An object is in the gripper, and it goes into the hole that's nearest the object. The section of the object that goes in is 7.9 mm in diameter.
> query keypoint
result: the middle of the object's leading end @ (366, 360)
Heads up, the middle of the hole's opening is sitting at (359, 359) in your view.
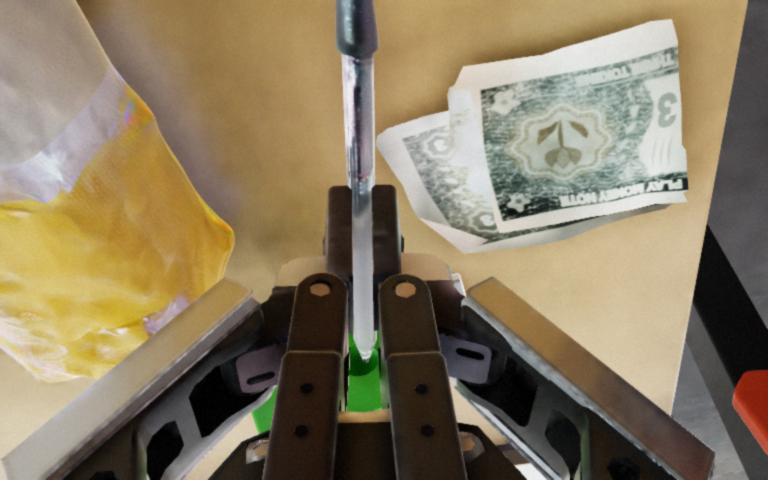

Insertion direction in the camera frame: [0.13, 0.70, 0.71]
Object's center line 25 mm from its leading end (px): (364, 311)

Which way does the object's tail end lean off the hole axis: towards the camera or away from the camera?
Away

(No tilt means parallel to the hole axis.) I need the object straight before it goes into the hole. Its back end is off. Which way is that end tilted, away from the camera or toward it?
Away from the camera.

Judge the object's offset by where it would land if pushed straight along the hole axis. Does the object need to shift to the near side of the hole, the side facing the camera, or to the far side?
far

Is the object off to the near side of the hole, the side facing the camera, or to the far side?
near

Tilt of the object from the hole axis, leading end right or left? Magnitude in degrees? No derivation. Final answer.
8° left
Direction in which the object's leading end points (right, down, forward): [0.01, 0.75, 0.66]
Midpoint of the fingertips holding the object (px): (362, 213)
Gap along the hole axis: 2.8 mm
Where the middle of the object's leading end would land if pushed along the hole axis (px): (367, 365)
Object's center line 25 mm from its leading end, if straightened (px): (354, 316)
